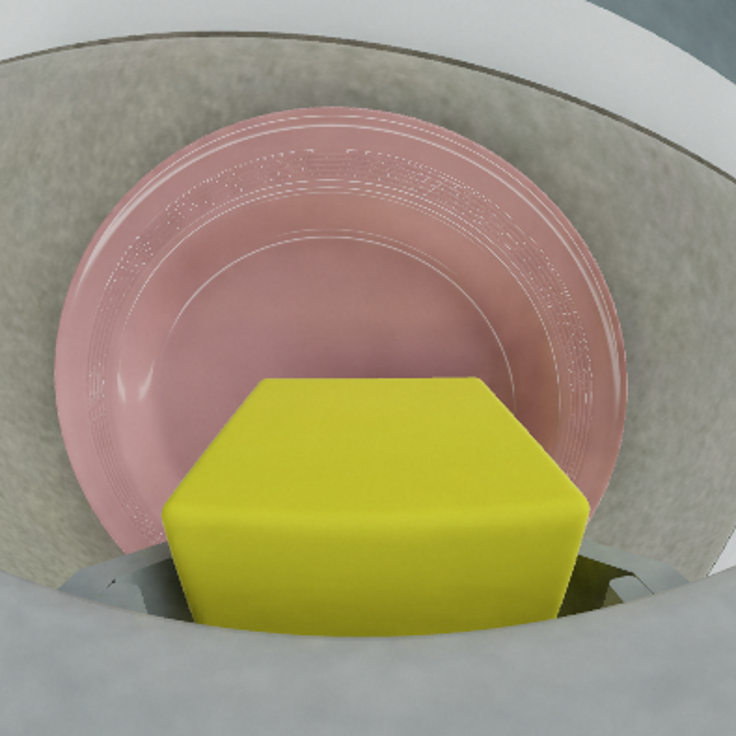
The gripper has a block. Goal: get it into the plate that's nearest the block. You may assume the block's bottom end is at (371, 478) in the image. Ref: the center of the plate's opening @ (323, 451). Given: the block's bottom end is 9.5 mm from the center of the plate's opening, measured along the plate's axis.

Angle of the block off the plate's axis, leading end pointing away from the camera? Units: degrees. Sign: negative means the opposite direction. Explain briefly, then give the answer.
Leading end at (371, 478)
50 mm back along its center line: (375, 608)
If it were straight, that would be at (372, 610)
The difference has a component of 2.4 px closer to the camera
At about 3.46 px/mm, that's 2.4 / 3.46 = 0.7 mm
Its rear end leans asin(0.7 / 50) = 1° that way, so its leading end points farther from the camera
Final answer: +1

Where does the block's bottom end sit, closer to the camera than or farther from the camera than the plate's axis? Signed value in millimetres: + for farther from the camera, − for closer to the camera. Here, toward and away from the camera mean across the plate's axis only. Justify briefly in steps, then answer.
Leading end at (371, 478), plate at (323, 451)
Gap along the axis ≈ 9.5 mm
Pushed straight in, it lands at (371, 462)
Its miss has a component of 6.1 px farther from the camera
Scale that way ≈ 2.9 px/mm
Offset = 6.1 / 2.9 = 2.1 mm
Final answer: +2.1

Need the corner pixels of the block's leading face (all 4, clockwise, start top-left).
(260, 377), (480, 375), (462, 553), (280, 555)

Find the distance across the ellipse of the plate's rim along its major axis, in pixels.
561 px

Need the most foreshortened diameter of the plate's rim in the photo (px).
526 px

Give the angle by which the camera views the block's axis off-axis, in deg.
30°
